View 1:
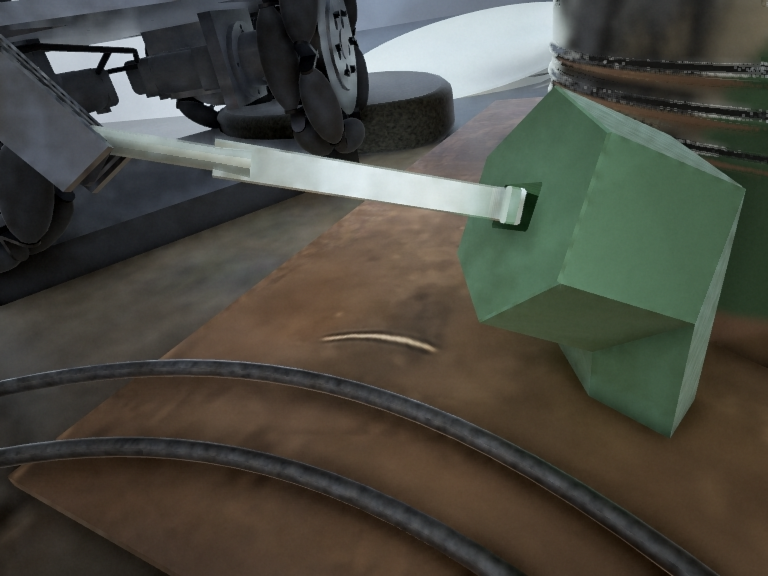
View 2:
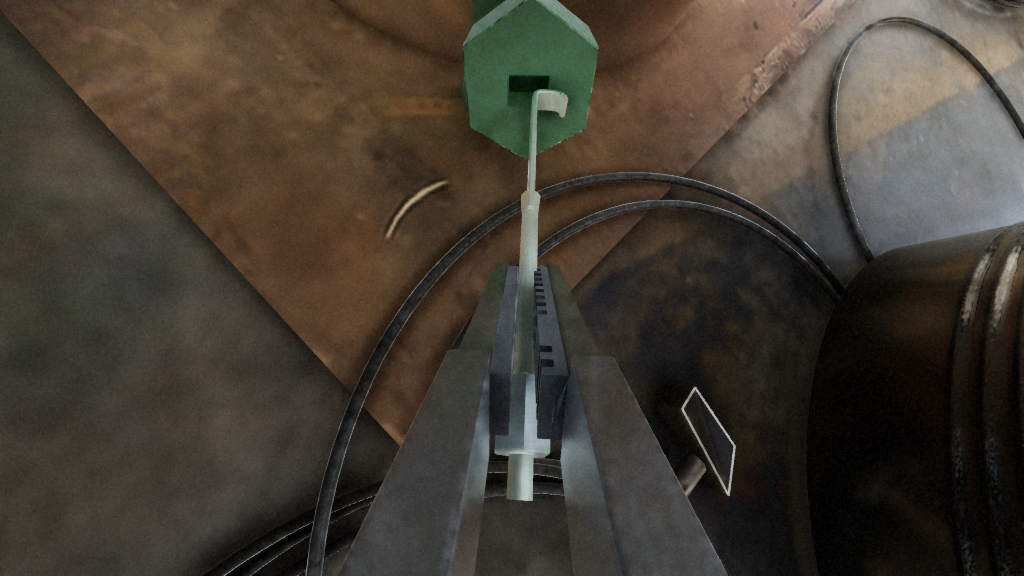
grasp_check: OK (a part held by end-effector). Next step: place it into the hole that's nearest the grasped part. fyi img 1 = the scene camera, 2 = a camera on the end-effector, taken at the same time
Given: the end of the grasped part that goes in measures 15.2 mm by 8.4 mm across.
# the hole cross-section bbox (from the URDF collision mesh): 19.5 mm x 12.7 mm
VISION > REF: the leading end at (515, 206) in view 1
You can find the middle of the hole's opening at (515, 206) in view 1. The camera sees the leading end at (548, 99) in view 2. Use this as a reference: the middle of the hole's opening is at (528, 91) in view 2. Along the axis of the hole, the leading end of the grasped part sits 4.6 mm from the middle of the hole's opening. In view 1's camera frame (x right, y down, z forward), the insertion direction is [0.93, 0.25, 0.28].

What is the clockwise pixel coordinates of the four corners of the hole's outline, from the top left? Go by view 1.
(504, 184), (543, 181), (526, 231), (491, 227)
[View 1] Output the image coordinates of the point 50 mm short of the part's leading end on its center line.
(311, 173)
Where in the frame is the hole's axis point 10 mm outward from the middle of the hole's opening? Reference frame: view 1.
(482, 195)
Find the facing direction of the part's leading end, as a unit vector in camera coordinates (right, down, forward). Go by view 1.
[0.96, 0.10, 0.24]
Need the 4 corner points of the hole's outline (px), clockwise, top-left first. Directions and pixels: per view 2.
(506, 75), (551, 75), (549, 107), (507, 106)
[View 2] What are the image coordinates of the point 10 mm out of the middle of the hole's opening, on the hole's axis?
(528, 100)
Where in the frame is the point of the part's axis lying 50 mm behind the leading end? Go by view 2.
(549, 173)
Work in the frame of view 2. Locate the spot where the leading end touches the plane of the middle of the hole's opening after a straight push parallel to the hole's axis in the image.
(548, 95)
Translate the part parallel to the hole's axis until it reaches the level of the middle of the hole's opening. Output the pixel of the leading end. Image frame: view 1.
(531, 212)
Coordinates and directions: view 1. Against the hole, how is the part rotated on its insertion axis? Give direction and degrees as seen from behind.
Clockwise 3°
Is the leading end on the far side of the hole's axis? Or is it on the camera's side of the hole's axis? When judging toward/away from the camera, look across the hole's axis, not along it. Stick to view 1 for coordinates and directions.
camera's side
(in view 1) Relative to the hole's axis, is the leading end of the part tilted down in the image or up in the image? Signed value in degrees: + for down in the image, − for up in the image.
-9
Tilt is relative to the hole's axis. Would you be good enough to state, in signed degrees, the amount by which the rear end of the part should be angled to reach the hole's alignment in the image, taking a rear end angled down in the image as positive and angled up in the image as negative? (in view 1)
-9°
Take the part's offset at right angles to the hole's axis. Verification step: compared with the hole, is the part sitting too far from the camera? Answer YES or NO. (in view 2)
YES
